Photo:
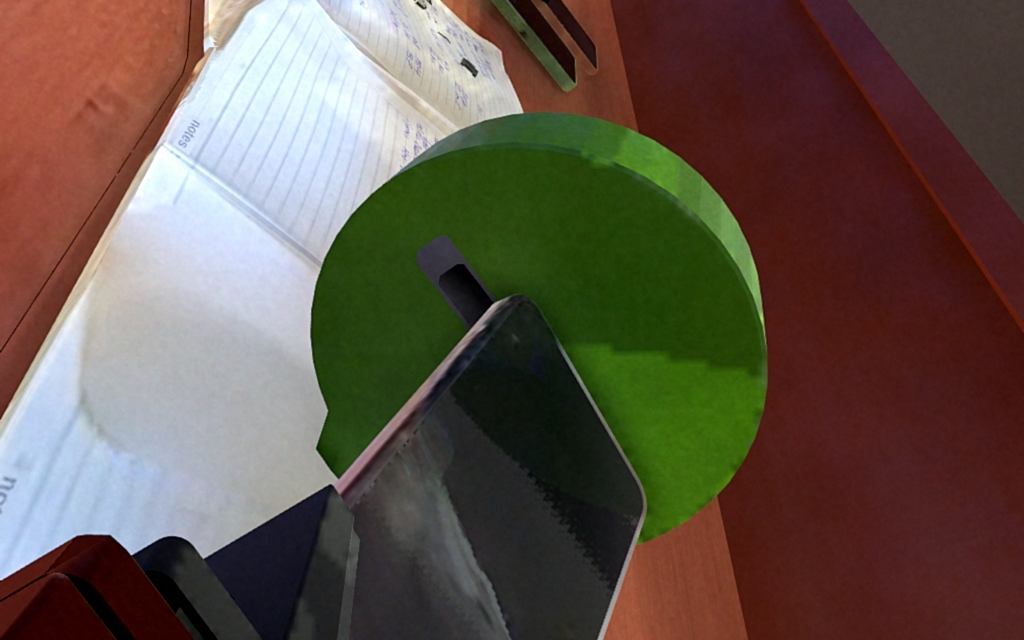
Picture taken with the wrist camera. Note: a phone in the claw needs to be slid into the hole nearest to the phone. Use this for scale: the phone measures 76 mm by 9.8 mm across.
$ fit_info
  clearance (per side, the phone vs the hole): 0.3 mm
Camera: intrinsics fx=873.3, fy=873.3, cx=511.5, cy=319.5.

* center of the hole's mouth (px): (526, 372)
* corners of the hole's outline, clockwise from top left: (434, 279), (461, 261), (614, 461), (586, 475)
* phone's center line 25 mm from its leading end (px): (552, 446)
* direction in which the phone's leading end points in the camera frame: [0.34, -0.42, 0.84]
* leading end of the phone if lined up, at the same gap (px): (523, 381)
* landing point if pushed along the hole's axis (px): (580, 391)
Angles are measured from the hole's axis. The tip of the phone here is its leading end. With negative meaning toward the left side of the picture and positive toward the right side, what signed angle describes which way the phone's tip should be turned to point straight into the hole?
-7°
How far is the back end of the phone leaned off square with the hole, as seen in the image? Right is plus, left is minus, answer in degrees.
-7°
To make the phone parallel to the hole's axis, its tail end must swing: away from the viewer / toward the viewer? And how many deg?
3° toward
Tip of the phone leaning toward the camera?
Yes
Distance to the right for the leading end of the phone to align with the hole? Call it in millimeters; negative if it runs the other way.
-17
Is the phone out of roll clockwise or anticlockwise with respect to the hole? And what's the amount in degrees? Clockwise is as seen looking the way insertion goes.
6° clockwise
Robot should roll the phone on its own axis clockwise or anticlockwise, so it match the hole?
anticlockwise
